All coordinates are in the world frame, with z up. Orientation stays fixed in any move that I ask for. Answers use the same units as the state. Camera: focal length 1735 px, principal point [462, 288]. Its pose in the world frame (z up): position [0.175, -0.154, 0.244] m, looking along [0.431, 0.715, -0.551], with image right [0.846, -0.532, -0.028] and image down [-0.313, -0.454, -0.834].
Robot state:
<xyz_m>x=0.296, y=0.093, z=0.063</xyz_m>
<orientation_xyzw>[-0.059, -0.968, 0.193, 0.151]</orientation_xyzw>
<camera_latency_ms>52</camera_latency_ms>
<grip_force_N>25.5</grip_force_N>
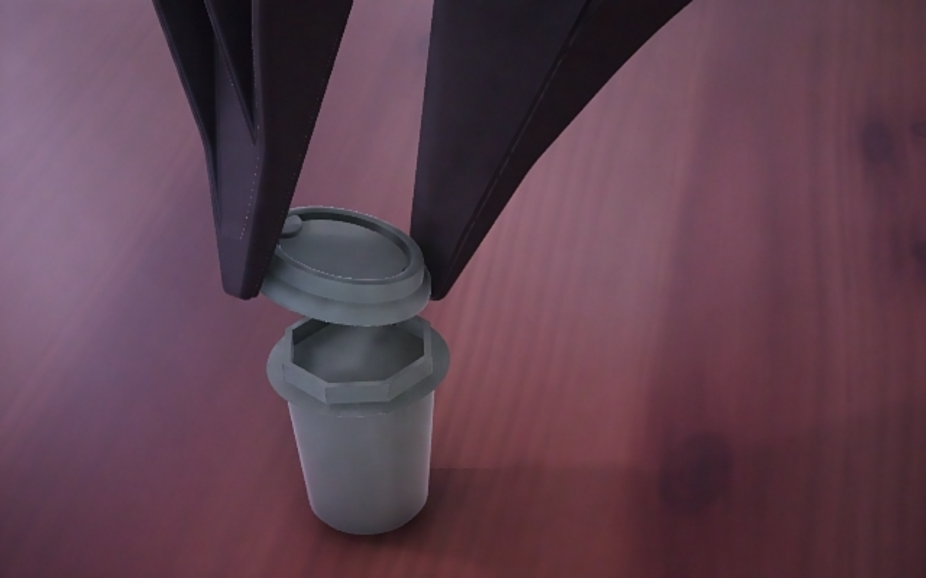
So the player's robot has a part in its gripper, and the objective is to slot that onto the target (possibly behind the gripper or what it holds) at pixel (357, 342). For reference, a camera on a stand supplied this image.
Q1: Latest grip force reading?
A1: 25.5 N
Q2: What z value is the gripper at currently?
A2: 0.063
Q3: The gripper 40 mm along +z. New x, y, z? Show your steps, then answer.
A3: Now at x=0.296, y=0.093, z=0.063
Move by x=0.000, y=0.000, z=0.040
x: 0.296 + 0.000 = 0.296
y: 0.093 + 0.000 = 0.093
z: 0.063 + 0.040 = 0.103
=> x=0.296, y=0.093, z=0.103
